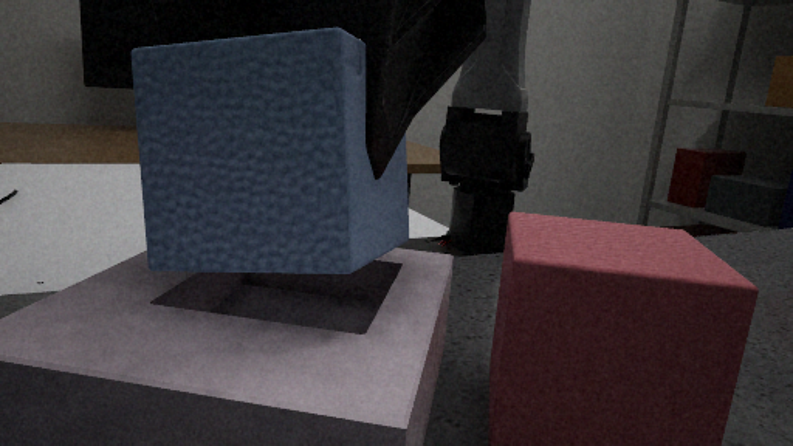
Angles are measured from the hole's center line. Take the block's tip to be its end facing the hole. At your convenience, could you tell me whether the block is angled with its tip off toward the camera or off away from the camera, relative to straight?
Toward
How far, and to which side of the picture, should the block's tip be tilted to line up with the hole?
4.9° to the left
